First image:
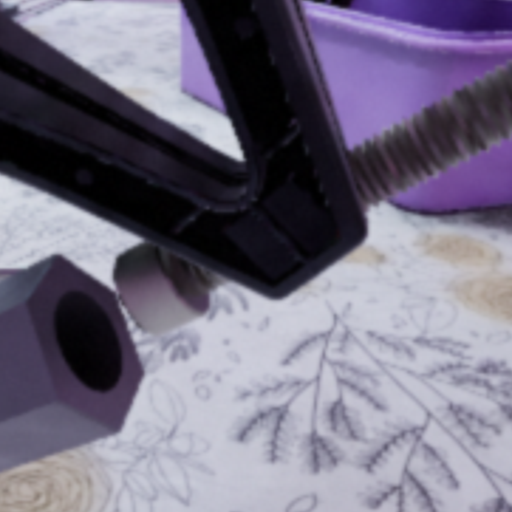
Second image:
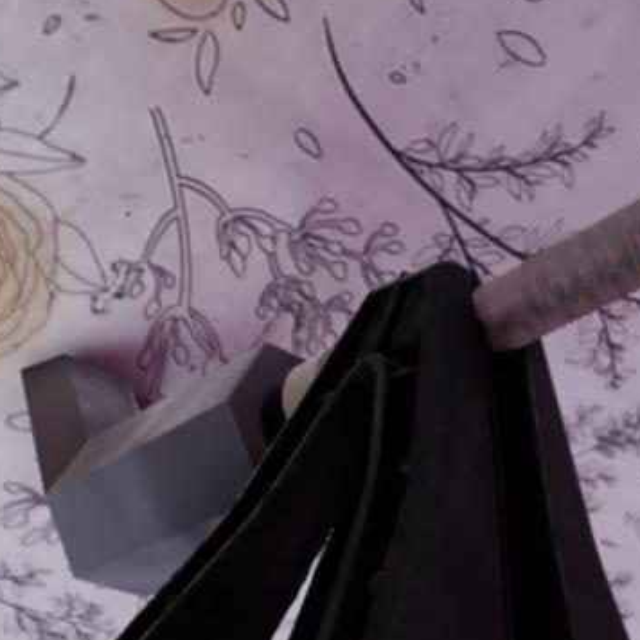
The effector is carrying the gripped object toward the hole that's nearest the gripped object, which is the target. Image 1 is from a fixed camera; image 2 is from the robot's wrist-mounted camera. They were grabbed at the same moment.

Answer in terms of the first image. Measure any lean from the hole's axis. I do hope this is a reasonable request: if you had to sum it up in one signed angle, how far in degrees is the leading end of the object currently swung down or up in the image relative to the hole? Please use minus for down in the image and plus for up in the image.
-4°

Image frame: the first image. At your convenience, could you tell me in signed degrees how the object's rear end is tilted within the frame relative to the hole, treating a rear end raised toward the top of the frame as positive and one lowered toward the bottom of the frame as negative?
+4°

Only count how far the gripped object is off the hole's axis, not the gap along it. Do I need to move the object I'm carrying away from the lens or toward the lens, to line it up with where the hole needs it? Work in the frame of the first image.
I need to move it toward the lens.

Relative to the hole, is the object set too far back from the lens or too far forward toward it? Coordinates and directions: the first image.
Too far back from the lens, 3.6 mm.

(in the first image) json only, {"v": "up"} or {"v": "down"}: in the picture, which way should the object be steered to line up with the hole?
{"v": "down"}

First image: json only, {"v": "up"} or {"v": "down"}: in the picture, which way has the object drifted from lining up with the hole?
{"v": "up"}

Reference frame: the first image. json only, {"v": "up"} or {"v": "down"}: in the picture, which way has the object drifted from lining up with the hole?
{"v": "up"}

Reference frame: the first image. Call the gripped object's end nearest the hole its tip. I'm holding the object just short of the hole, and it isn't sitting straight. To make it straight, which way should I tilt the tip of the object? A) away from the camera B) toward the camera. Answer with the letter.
A

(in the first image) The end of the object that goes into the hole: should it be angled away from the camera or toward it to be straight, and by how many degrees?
Away from the camera, 4°

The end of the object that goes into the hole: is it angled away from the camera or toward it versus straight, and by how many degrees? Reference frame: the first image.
Toward the camera, 4°
